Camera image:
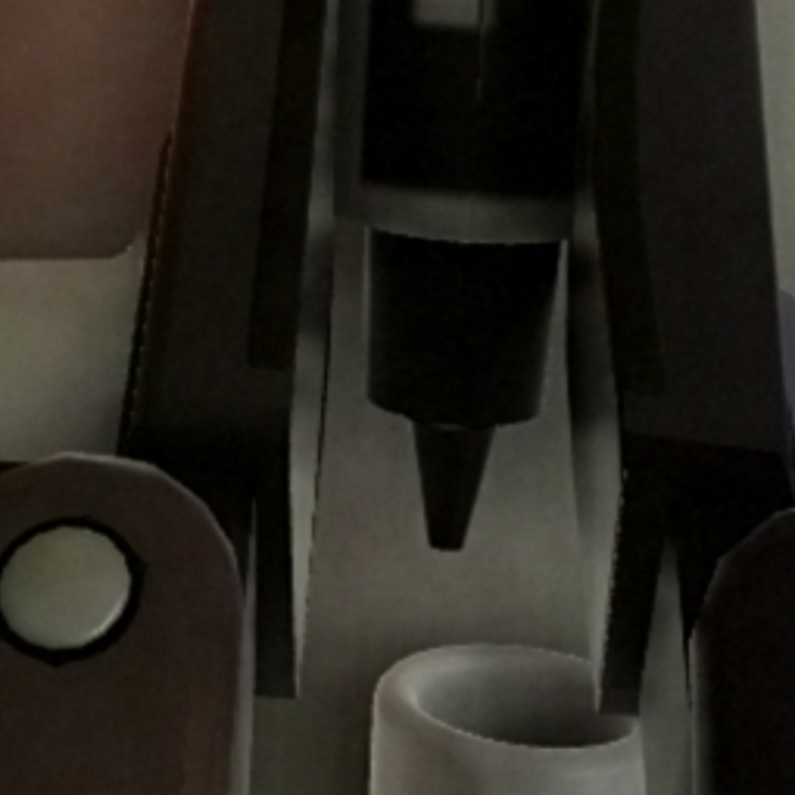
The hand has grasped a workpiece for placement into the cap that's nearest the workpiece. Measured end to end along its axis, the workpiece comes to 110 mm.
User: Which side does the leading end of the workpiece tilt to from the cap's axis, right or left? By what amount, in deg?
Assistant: 1 degree right
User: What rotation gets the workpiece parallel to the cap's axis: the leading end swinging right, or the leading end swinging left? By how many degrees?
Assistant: 1 degree left
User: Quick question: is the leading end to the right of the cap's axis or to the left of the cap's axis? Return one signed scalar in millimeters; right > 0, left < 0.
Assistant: -4.8
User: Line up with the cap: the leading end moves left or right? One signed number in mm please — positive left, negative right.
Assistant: -4.8
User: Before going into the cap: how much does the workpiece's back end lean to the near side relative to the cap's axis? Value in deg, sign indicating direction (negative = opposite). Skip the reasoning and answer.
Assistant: +2
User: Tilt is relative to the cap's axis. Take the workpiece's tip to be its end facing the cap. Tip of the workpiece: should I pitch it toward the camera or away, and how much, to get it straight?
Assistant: Toward, 2°
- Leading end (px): [446, 544]
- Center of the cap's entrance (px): [525, 695]
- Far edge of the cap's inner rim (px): [525, 655]
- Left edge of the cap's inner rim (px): [413, 682]
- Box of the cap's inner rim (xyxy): [415, 653, 635, 743]
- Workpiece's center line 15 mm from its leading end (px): [461, 270]
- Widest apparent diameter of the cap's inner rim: 223 px
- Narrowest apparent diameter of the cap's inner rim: 84 px
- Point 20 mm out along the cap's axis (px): [549, 330]
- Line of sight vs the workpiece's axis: 71 degrees
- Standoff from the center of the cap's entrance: 8.2 mm
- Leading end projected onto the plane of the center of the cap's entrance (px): [435, 696]
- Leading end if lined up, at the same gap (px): [535, 545]
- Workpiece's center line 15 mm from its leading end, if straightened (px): [465, 269]
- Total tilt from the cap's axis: 2 degrees
